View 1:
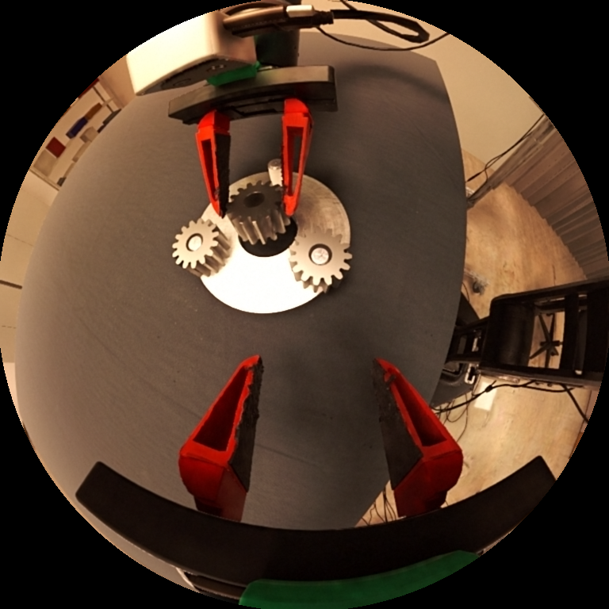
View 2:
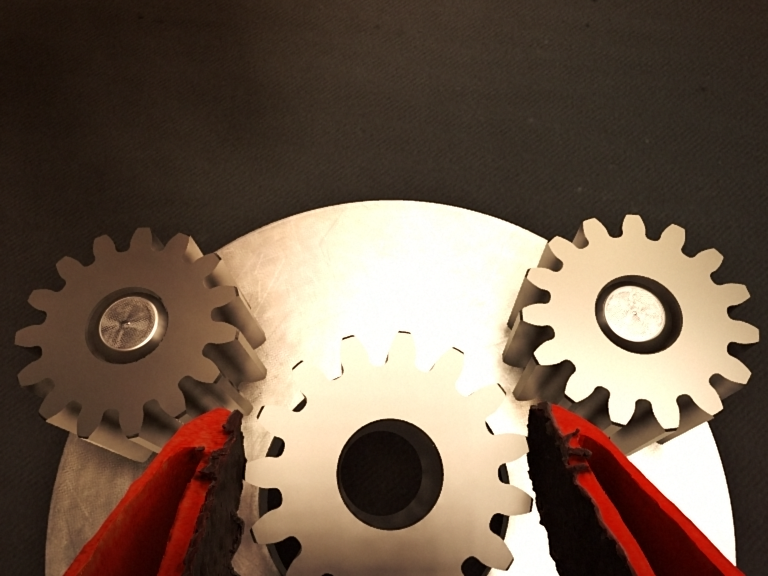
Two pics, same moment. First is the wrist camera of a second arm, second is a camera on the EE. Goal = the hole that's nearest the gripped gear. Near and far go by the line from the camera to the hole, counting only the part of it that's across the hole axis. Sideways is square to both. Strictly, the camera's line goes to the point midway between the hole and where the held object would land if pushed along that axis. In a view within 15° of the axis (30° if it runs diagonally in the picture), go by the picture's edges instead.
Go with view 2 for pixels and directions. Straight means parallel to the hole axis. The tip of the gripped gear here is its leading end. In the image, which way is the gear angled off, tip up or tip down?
Tip up
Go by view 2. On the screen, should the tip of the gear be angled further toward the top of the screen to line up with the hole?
No
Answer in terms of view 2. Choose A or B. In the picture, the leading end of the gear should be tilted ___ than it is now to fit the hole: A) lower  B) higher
A
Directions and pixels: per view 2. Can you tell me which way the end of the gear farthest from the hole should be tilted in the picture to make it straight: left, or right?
Left
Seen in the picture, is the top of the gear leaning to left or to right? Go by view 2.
right
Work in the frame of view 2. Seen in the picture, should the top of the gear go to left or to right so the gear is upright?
left
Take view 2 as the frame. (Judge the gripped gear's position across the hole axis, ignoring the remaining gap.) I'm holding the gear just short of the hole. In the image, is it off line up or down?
up
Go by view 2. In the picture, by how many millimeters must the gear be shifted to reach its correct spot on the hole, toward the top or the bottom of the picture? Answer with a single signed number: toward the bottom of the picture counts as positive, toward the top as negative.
+1.1 mm
